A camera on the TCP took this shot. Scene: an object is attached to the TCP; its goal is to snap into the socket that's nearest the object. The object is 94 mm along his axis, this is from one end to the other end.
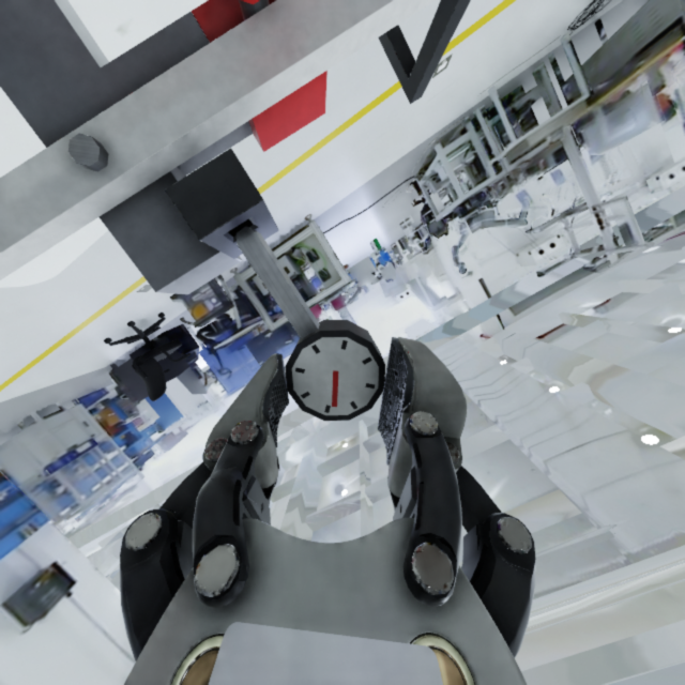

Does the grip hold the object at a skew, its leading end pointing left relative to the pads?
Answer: Yes

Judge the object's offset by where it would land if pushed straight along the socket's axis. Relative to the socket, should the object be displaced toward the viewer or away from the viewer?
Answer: Away from the viewer
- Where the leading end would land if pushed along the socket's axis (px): (241, 227)
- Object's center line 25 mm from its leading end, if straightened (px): (278, 283)
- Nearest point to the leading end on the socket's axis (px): (244, 233)

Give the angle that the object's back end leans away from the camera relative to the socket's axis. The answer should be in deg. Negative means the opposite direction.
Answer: 5

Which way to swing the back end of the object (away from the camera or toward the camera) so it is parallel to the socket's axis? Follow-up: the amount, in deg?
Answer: 5 degrees toward
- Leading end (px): (243, 230)
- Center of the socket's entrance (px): (242, 230)
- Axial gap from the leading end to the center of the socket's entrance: 1.3 mm

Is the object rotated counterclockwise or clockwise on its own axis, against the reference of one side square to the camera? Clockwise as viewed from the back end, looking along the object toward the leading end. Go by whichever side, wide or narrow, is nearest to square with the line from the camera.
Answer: Counterclockwise
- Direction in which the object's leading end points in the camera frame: [-0.52, -0.81, -0.26]

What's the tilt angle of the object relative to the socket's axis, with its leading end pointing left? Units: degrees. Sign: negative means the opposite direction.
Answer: 1

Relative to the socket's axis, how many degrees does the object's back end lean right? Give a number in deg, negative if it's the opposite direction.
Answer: 1
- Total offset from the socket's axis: 3.8 mm
